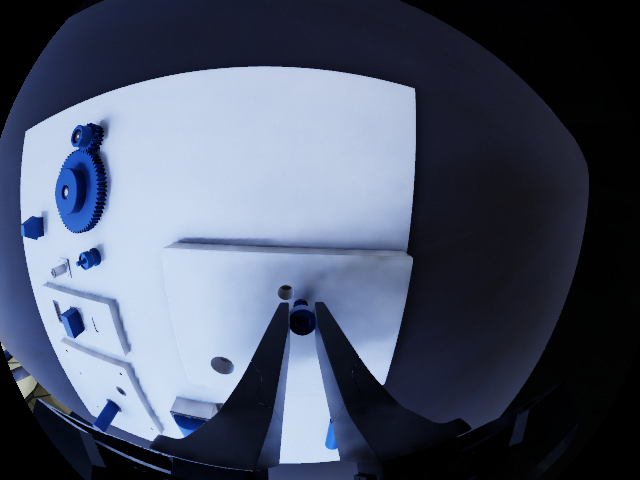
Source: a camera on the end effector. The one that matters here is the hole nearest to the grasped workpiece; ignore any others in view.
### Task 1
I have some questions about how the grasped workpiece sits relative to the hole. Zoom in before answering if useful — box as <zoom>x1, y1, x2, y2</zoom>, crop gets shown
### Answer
<zoom>250, 260, 350, 360</zoom>
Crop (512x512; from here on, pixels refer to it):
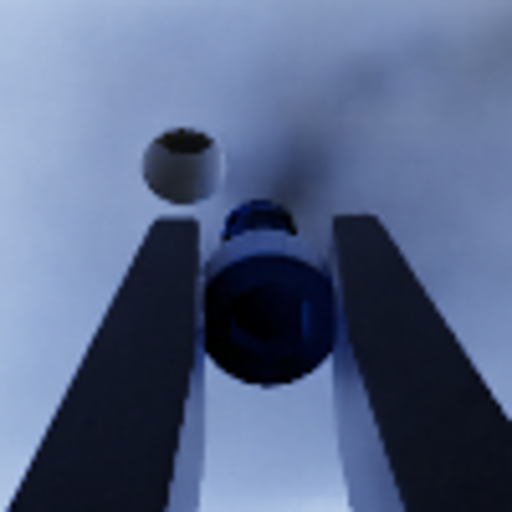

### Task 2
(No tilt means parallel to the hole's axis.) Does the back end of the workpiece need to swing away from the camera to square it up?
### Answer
Yes

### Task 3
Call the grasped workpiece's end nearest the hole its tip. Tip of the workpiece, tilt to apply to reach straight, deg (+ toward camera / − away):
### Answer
12°

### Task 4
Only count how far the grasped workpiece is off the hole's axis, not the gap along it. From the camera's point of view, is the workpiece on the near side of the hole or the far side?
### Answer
The far side.

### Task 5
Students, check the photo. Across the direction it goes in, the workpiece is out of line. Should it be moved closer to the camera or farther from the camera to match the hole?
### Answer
Closer

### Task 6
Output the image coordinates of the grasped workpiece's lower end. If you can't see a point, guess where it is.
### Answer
(259, 233)

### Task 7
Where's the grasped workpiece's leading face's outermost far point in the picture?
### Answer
(260, 269)

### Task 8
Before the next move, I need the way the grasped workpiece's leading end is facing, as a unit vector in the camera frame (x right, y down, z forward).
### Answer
[-0.11, 0.01, 0.99]

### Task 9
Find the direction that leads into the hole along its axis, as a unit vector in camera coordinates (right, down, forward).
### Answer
[-0.12, -0.19, 0.97]

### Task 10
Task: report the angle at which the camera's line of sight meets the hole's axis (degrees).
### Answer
24°

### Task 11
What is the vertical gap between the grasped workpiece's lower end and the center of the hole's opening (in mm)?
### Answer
3.5 mm

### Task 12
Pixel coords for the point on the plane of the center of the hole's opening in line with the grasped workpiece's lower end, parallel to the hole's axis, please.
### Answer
(257, 219)
